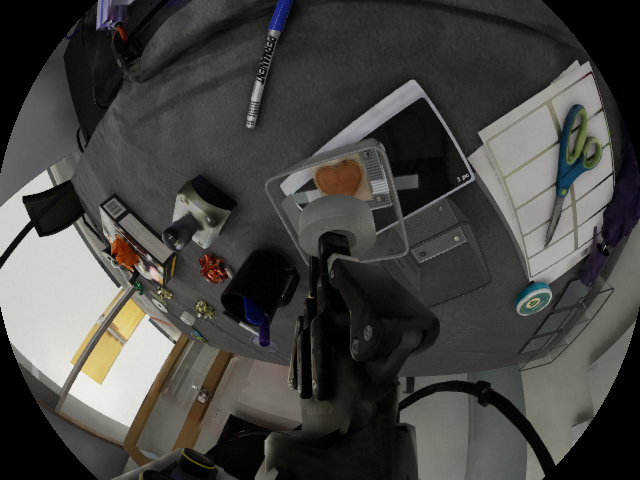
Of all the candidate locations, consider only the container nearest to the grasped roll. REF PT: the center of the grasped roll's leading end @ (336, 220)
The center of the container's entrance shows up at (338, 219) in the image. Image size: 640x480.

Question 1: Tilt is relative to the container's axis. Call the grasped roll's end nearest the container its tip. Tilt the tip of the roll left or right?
Right
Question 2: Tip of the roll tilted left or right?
Left
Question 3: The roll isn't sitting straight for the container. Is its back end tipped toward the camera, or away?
Away
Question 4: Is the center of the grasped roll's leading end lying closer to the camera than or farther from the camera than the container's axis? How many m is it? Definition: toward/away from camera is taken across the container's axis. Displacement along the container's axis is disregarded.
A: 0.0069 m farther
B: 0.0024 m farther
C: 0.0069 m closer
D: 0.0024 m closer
C
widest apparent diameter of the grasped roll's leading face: 73 px
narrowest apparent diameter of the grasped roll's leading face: 46 px
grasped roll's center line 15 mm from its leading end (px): (337, 236)
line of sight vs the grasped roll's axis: 51°
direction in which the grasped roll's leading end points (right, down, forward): [-0.01, -0.83, 0.56]
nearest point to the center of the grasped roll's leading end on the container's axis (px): (336, 228)
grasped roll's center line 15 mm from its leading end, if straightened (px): (332, 232)
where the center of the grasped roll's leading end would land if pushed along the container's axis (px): (339, 212)
